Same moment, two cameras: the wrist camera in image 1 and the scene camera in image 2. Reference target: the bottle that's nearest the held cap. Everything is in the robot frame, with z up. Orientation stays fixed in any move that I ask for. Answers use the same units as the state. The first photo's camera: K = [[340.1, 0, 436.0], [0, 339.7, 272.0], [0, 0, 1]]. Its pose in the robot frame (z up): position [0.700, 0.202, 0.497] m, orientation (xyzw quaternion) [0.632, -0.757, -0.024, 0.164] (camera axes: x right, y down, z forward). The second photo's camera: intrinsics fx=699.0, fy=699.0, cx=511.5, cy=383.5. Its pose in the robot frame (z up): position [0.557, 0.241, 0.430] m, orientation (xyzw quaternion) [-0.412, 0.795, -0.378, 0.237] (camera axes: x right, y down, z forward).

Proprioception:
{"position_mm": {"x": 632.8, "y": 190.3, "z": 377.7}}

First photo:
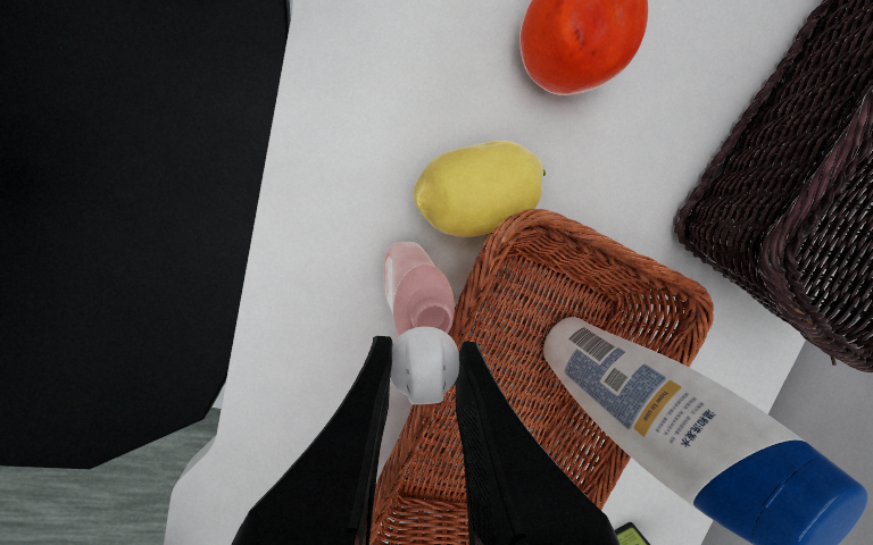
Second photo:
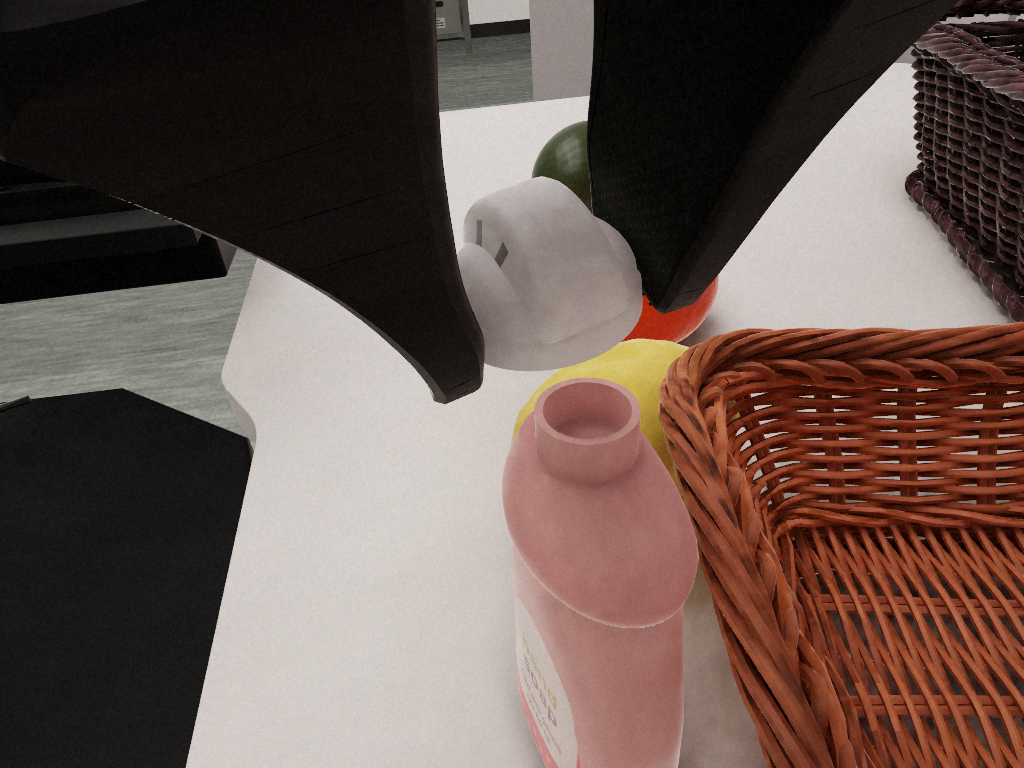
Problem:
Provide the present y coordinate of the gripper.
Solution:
190.3
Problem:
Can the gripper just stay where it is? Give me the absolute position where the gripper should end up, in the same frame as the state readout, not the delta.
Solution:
{"x": 632.8, "y": 190.3, "z": 377.7}
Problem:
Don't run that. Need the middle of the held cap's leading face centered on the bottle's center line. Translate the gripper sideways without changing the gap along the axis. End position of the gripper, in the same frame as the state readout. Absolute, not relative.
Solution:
{"x": 635.7, "y": 180.3, "z": 377.7}
